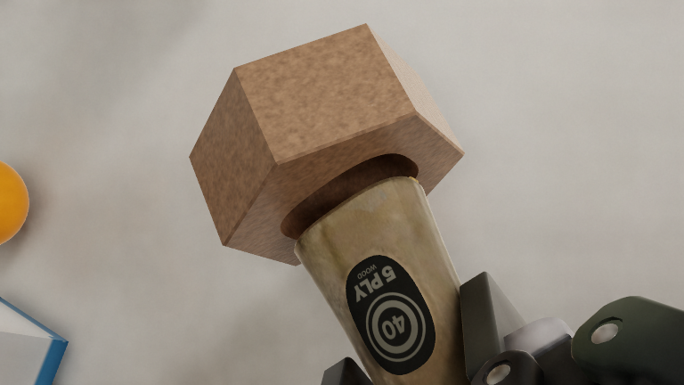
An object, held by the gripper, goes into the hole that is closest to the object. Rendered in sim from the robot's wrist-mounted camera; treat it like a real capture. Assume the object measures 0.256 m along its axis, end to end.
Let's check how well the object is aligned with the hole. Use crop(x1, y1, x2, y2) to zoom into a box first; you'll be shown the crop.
crop(170, 25, 530, 385)
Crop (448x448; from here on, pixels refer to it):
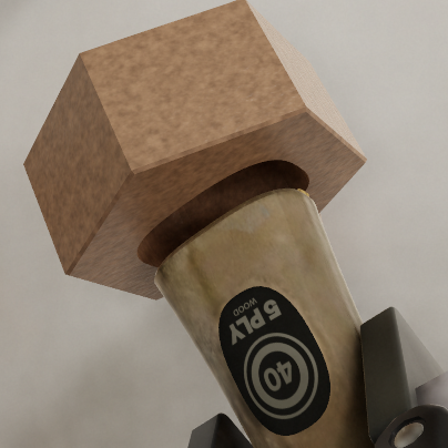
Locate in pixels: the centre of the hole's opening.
(222, 217)
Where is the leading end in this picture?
(231, 235)
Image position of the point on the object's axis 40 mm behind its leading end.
(322, 425)
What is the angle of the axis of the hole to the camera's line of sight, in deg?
65°
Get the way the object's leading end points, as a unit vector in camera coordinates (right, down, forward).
[-0.40, -0.82, 0.41]
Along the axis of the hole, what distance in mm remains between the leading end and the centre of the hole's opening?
3.0 mm
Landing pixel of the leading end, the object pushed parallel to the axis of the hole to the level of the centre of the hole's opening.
(224, 223)
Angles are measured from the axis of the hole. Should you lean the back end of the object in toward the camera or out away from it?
toward
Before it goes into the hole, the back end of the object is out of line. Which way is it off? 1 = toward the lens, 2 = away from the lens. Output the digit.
2
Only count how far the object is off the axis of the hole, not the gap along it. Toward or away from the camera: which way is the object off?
Away from the camera
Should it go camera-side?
Yes.
